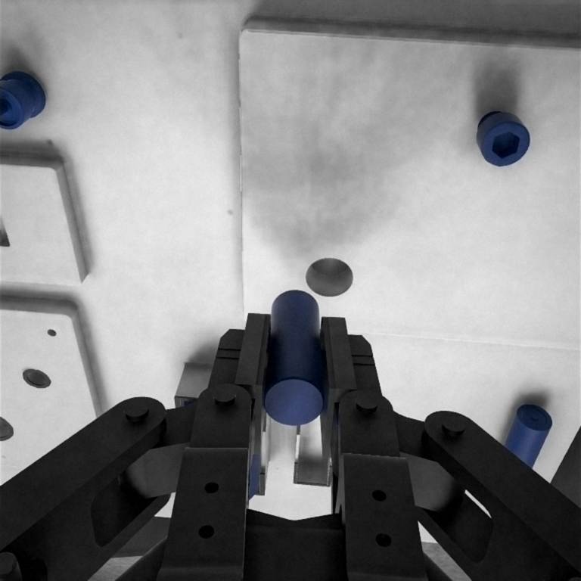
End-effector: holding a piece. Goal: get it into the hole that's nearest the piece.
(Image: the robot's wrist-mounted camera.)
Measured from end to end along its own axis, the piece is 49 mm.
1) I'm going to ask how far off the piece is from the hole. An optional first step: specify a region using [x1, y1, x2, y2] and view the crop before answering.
[130, 190, 400, 460]
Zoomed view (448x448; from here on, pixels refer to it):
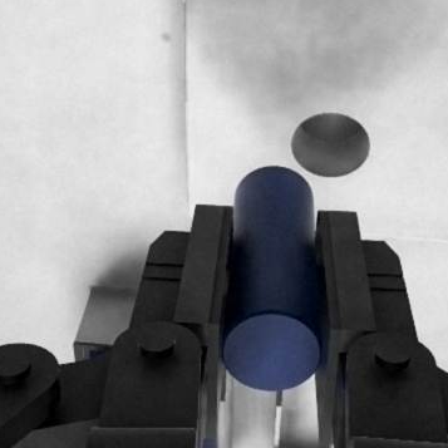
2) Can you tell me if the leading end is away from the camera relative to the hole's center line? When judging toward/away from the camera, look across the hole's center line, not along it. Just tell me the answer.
yes
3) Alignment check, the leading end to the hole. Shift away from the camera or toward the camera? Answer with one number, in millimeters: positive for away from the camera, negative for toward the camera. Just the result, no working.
-2.9
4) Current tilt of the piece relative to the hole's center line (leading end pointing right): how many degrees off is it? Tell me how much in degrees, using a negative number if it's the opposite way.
-3
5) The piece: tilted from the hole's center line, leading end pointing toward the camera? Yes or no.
no
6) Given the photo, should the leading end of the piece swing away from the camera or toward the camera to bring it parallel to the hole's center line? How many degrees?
toward, 9°
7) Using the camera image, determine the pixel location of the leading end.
(273, 199)
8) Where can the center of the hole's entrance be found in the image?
(330, 145)
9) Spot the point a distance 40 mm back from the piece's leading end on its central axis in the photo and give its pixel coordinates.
(272, 318)
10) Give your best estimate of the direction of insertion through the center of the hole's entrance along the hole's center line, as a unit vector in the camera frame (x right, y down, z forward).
[0.08, -0.59, 0.80]
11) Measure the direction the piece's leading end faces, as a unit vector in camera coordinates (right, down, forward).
[0.01, -0.46, 0.89]
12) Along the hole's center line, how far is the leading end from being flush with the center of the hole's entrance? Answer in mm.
16.4 mm
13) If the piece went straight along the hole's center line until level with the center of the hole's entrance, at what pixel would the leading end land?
(279, 153)
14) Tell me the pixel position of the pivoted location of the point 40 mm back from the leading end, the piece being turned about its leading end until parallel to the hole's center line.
(256, 346)
